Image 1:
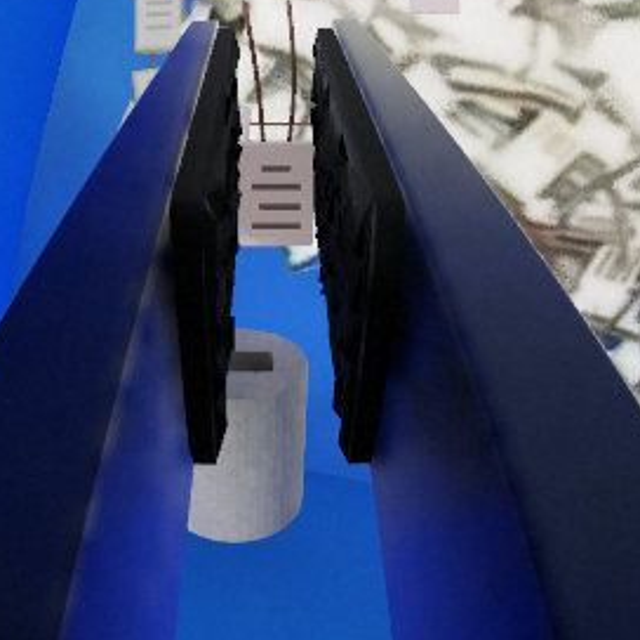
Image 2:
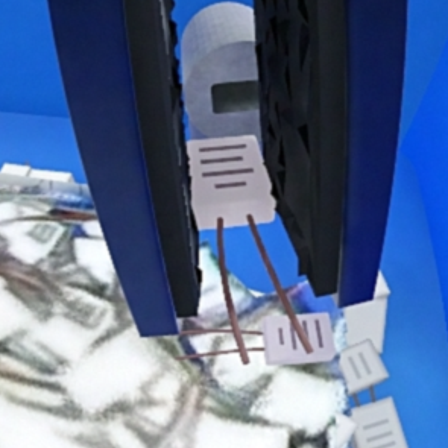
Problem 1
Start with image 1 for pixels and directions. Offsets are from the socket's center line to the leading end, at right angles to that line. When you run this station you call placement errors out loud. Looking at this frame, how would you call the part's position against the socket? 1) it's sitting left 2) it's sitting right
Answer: 2
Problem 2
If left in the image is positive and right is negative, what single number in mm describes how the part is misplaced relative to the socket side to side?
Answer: -7 mm
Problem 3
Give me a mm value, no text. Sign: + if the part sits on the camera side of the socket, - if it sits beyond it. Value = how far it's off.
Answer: 3
